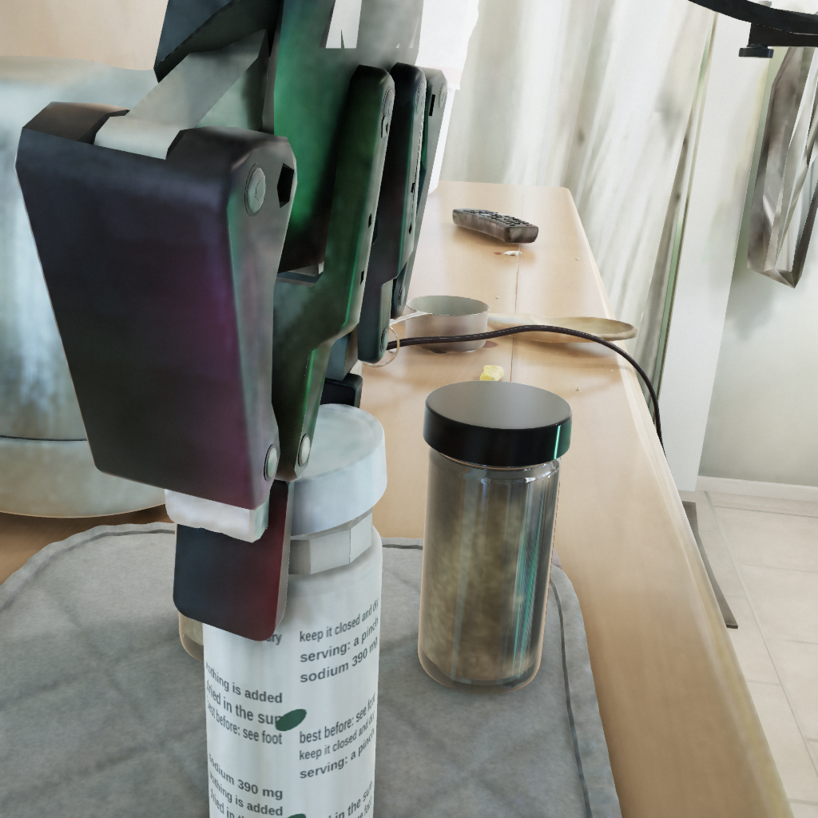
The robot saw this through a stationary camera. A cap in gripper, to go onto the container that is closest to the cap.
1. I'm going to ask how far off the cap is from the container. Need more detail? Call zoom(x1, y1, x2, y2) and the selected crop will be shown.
zoom(130, 300, 470, 640)
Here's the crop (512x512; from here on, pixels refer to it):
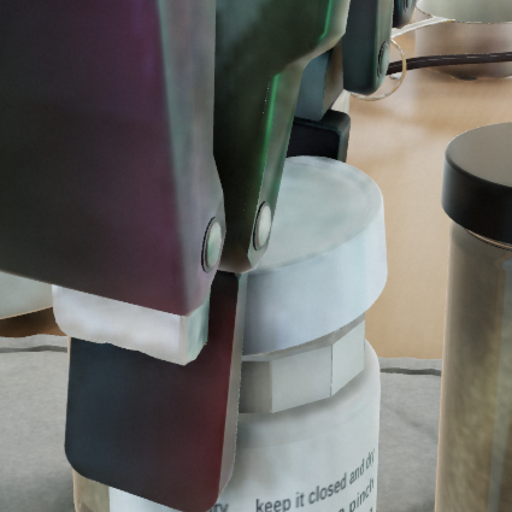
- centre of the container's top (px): (244,302)
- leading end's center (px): (241,282)
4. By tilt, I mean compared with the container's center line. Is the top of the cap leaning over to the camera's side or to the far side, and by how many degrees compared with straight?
To the camera's side, 2 degrees.
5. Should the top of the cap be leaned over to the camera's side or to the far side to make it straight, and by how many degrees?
To the far side, 2 degrees.
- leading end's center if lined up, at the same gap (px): (244,272)
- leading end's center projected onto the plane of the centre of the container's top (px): (241,313)
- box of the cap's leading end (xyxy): [92, 219, 386, 359]
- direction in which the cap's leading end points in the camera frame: [0.04, 0.92, 0.39]
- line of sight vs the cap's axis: 63°
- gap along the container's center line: 5 mm
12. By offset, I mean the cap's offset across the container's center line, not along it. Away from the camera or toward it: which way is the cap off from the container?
toward
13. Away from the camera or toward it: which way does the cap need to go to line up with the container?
away
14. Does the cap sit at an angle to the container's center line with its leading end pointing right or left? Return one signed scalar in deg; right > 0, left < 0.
5
